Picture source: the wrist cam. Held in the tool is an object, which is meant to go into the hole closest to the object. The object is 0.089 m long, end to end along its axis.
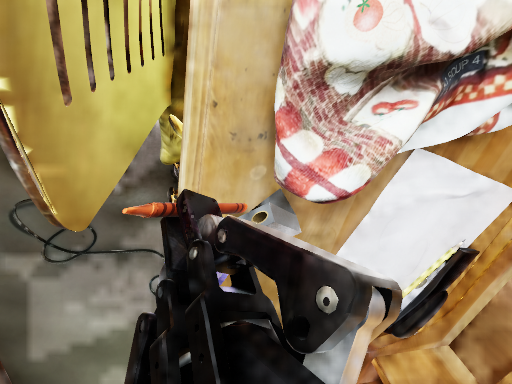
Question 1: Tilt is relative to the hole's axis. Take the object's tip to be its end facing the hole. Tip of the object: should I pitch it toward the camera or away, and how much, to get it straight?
Toward, 4°
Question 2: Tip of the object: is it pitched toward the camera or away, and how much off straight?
Away, 4°
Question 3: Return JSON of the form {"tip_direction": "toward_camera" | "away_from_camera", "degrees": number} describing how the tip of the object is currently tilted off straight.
{"tip_direction": "away_from_camera", "degrees": 4}
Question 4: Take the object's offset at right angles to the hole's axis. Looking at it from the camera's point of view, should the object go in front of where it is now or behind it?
front
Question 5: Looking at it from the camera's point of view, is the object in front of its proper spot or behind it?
behind
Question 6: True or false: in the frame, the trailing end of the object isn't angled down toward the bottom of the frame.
False
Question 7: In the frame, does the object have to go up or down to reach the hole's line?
It has to go down in the frame.
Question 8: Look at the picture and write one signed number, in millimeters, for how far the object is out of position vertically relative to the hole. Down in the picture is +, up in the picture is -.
-2 mm
